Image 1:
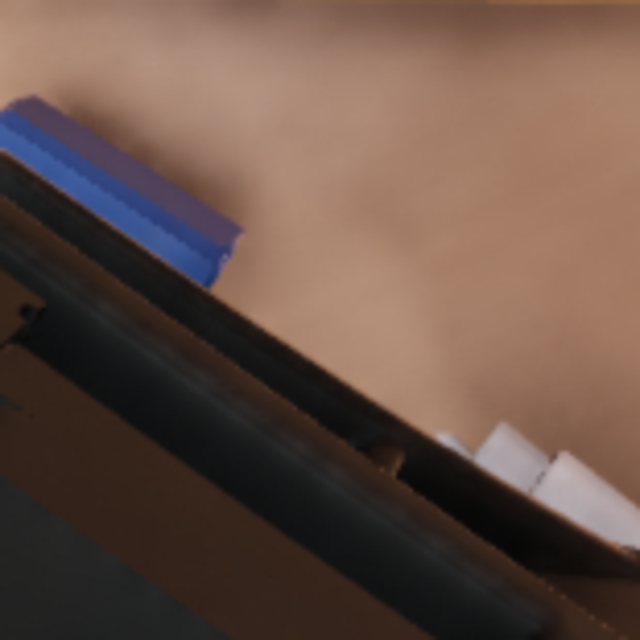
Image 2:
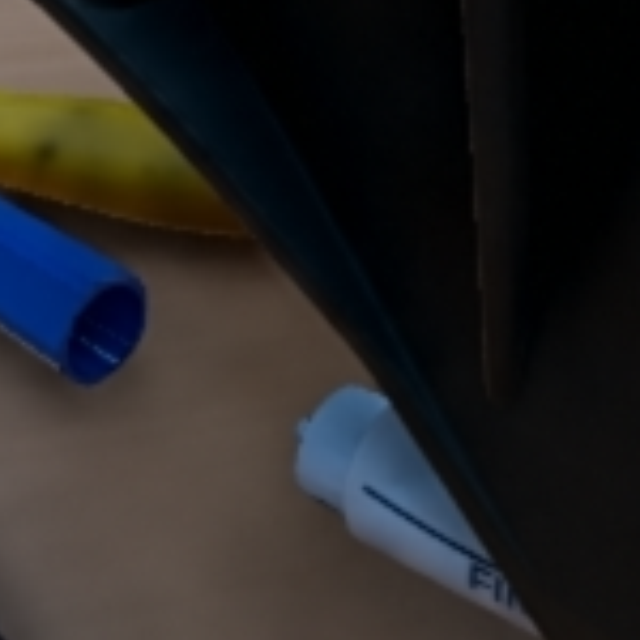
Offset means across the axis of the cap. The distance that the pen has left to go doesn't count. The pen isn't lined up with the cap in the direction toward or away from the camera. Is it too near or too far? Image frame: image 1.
Too near
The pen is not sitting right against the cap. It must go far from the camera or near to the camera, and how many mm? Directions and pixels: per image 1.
Far from the camera, by 3 mm.
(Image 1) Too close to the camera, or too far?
Too close.
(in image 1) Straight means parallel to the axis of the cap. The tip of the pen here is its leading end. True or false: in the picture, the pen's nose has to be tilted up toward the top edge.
False
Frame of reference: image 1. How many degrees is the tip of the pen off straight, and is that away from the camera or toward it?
8°, away from the camera
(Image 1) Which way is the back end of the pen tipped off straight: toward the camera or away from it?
The back end is tipped toward the camera.
